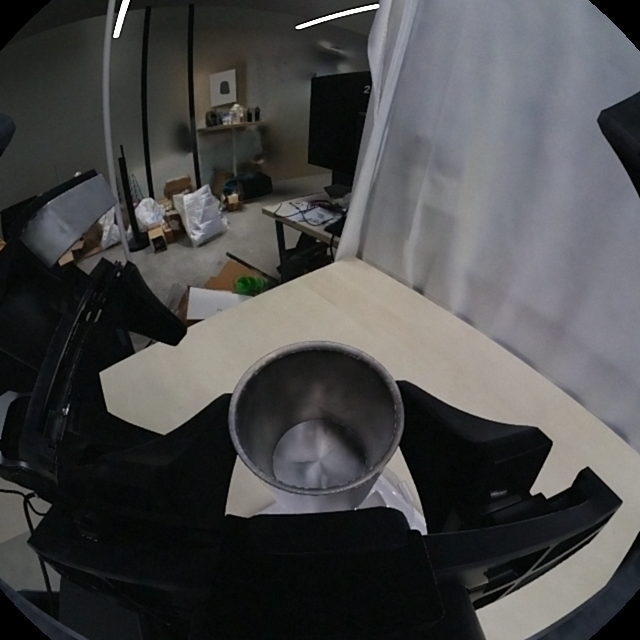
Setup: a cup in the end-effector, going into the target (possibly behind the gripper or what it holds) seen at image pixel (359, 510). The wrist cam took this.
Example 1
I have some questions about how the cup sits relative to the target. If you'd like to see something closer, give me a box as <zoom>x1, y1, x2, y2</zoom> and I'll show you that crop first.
<zoom>170, 340, 470, 640</zoom>
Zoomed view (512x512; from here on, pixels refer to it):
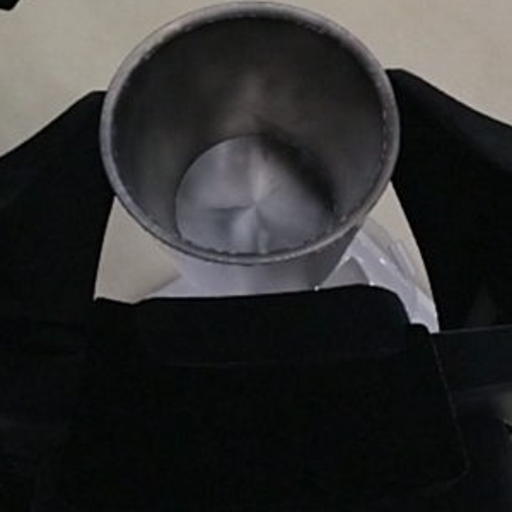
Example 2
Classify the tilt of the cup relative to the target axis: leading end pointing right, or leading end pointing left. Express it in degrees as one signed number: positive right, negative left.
3
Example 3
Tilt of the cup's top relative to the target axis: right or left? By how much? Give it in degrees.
left, 3°
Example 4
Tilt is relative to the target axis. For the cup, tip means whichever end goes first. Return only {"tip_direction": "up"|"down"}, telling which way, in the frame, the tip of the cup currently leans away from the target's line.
{"tip_direction": "up"}
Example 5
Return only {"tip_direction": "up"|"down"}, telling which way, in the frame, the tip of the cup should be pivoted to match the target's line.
{"tip_direction": "down"}
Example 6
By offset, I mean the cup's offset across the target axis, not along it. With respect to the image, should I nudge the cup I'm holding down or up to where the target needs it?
down
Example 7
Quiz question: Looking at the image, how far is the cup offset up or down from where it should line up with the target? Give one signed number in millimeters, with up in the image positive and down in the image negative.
+23.1 mm
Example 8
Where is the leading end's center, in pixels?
(256, 216)
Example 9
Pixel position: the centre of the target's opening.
(322, 291)
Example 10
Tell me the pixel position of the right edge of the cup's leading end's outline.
(350, 213)
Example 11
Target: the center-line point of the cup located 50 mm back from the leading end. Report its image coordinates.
(252, 164)
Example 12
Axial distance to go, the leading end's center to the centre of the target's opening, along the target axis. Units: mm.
Unclear from nearly end-on: probably 19 to 42 mm. A side view would settle it.
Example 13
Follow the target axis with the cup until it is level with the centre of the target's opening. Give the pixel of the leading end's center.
(253, 242)
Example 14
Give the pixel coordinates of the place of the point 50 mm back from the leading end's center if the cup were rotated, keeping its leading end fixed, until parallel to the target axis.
(262, 157)
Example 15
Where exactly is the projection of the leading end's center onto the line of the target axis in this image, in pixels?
(337, 274)
